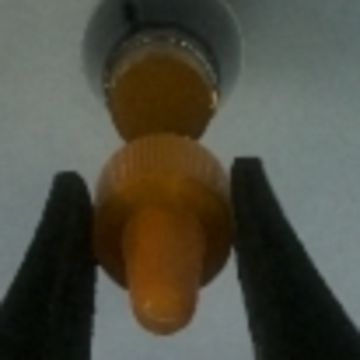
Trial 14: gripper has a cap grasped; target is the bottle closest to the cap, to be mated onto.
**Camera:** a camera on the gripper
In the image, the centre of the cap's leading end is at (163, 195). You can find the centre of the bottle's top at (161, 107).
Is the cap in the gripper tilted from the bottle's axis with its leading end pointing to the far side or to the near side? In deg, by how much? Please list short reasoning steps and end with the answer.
Leading end at (163, 195)
30 mm back along its center line: (163, 267)
If it were straight, that would be at (162, 255)
The difference has a component of 12.4 px to the far side
At about 4.79 px/mm, that's 12.4 / 4.79 = 2.6 mm
Its rear end leans asin(2.6 / 30) = 5° that way, so its leading end points to the near side
Answer: 5 degrees to the near side
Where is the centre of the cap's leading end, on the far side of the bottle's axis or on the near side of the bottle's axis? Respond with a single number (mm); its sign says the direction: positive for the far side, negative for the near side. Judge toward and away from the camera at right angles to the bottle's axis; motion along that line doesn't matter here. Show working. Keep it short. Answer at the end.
Leading end at (163, 195), bottle at (161, 107)
Gap along the axis ≈ 15.6 mm
Pushed straight on, it lands at (163, 172)
Its miss has a component of 64.8 px to the far side
Scale that way ≈ 3.82 px/mm
Offset = 64.8 / 3.82 = 17.0 mm
Answer: +17.0
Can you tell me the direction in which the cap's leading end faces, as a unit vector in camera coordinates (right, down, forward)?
[-0.04, -0.32, 0.95]
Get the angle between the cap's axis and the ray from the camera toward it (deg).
27
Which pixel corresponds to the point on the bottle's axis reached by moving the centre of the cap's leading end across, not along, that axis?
(161, 125)
